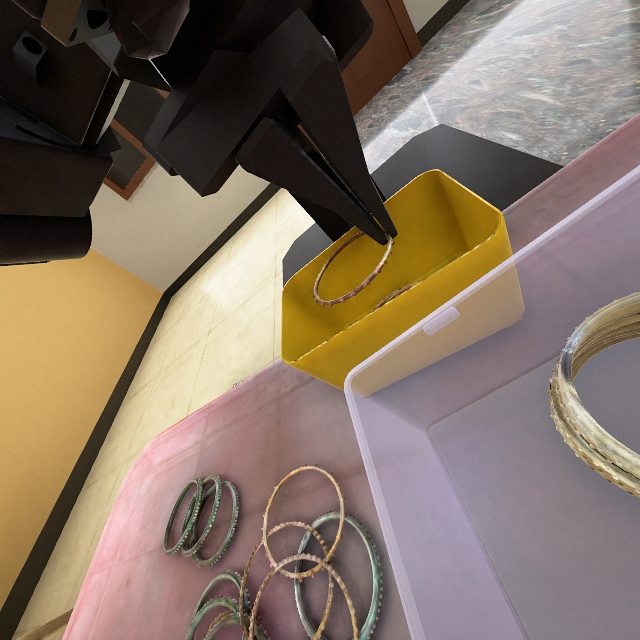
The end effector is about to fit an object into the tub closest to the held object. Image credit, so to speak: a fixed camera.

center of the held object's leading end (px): (351, 266)
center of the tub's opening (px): (359, 264)
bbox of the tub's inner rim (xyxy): [282, 166, 512, 369]
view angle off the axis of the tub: 58°
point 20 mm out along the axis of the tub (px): (338, 241)
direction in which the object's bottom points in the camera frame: [0.67, 0.55, 0.49]
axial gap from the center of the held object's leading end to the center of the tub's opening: 3 mm
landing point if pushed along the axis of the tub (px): (353, 269)
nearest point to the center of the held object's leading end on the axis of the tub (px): (357, 261)

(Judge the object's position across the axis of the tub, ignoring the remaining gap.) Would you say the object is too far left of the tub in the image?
Yes

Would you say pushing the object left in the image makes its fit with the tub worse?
Yes

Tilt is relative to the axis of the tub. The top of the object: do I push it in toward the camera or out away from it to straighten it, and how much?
In toward the camera, 5 degrees

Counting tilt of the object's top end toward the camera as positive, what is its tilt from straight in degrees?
-5°
